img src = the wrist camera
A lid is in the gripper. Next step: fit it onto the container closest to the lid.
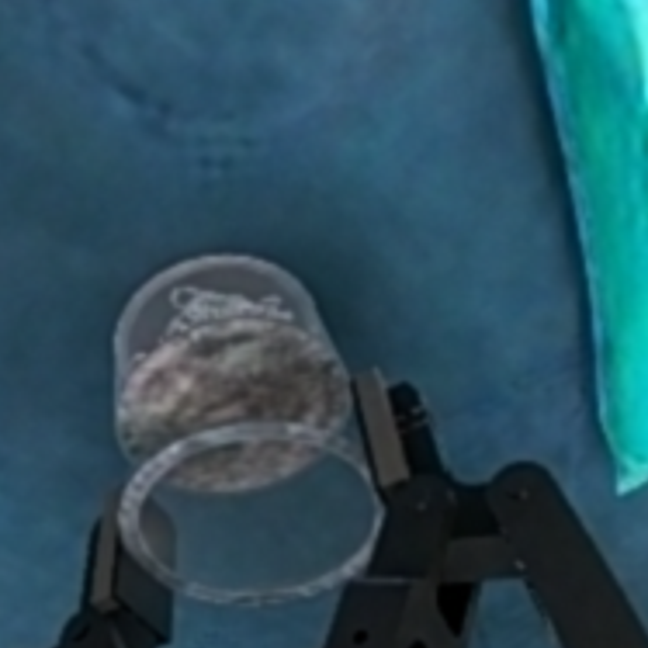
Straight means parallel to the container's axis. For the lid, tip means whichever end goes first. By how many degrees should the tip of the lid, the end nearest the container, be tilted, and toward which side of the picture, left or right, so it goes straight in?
6.1° to the left
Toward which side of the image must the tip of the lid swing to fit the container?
Left
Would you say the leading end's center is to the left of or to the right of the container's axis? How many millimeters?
0.3 mm right
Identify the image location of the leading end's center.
(256,505)
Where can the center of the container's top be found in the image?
(234,413)
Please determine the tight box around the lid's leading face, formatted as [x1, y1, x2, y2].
[121, 404, 389, 584]
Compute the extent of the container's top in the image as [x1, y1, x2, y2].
[115, 316, 350, 493]
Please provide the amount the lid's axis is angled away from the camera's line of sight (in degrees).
48.9
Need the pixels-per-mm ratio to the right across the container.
4.1
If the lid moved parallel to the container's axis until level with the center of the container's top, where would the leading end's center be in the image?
(237,422)
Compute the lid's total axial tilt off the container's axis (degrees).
6.3
